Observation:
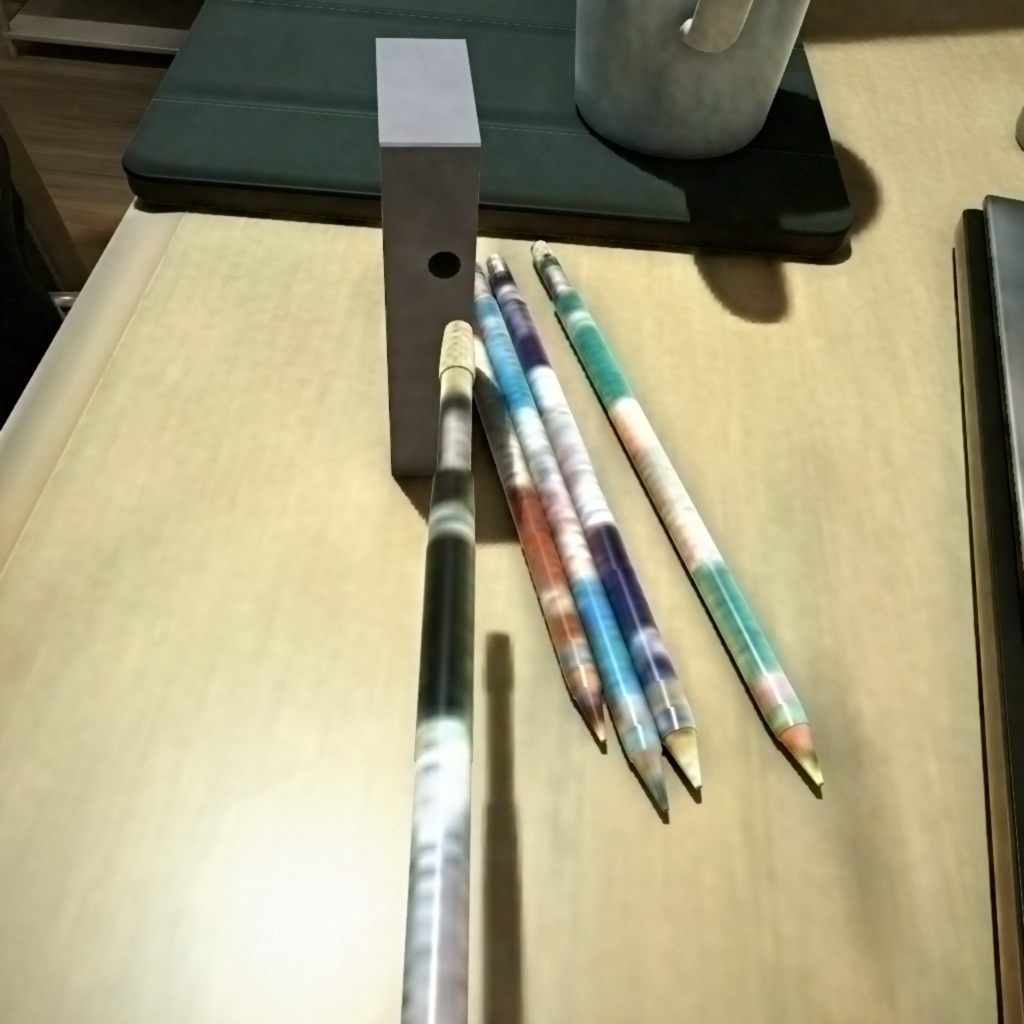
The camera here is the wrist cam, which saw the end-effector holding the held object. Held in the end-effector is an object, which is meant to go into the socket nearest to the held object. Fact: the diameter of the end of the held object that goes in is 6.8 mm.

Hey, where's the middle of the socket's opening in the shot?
[444, 265]

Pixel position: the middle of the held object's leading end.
[458, 330]

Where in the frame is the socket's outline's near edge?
[442, 251]

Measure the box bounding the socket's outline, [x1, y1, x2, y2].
[427, 251, 461, 278]

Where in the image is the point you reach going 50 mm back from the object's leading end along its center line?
[452, 514]

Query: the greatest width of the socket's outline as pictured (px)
33 px

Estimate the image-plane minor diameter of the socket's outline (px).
27 px

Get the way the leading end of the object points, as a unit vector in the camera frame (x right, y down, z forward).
[-0.01, -0.73, 0.69]

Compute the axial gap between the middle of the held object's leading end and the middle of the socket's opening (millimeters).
31.0 mm

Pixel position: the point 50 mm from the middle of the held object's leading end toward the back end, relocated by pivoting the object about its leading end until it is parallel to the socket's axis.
[478, 526]

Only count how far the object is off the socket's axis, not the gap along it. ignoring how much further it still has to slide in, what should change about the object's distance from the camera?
make it farther

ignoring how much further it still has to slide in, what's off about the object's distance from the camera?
it's too close

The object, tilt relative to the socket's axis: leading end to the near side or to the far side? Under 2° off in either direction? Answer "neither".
Far side

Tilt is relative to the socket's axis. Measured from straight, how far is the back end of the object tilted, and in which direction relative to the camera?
4°, toward the camera

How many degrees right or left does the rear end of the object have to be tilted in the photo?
5° right.

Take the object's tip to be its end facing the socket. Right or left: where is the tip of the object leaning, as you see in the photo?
right

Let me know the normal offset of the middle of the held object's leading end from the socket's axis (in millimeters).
7.5 mm
